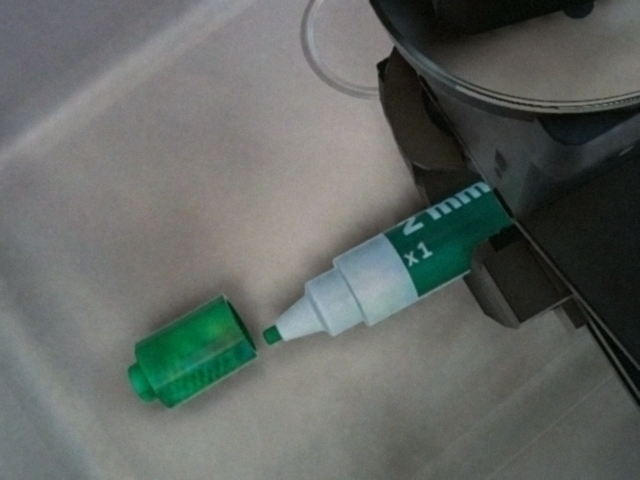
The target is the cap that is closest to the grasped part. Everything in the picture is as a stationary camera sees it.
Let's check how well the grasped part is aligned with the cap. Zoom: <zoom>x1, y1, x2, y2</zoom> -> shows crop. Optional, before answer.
<zoom>170, 240, 400, 470</zoom>
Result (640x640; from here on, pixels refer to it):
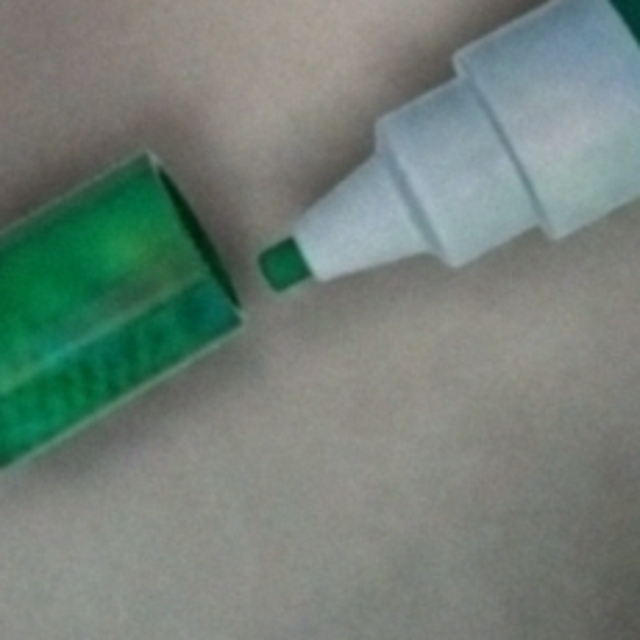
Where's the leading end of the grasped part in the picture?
(265, 275)
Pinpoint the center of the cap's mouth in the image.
(199, 237)
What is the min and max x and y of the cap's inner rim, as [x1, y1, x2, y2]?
[156, 164, 241, 310]
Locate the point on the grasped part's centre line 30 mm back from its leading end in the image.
(588, 100)
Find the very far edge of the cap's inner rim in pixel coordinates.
(206, 234)
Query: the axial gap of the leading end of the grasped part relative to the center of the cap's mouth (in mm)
3.4 mm
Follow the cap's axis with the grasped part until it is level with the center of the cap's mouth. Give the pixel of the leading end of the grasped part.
(228, 297)
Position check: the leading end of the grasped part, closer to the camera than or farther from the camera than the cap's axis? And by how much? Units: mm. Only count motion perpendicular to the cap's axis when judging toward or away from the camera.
Hard to tell from this view: probably between 11.0 mm closer and 0.0 mm. A closer look or another angle would help.
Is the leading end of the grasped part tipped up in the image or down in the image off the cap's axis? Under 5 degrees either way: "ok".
ok
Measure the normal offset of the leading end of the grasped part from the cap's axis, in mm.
7.0 mm
